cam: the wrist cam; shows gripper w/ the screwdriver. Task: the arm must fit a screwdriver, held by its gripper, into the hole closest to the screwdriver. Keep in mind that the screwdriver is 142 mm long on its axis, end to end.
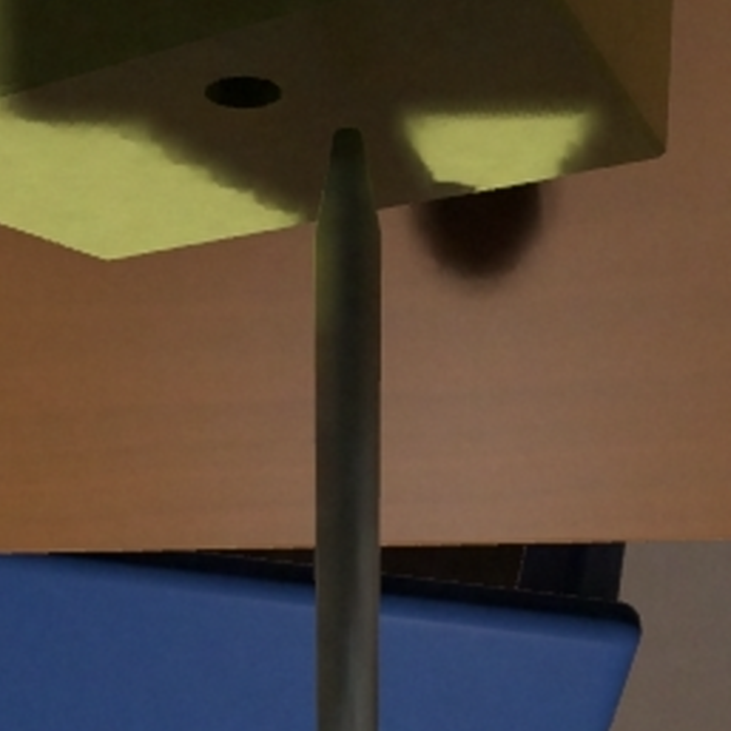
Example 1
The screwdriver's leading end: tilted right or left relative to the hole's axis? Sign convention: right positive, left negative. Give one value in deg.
+1

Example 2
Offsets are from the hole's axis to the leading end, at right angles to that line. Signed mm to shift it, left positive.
7.3 mm

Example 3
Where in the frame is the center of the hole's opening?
(243, 93)

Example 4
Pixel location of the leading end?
(347, 133)

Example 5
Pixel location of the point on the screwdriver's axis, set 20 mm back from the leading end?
(347, 426)

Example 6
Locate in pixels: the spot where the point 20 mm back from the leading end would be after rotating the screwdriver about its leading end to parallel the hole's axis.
(351, 427)

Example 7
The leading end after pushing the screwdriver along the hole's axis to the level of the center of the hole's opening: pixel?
(346, 91)
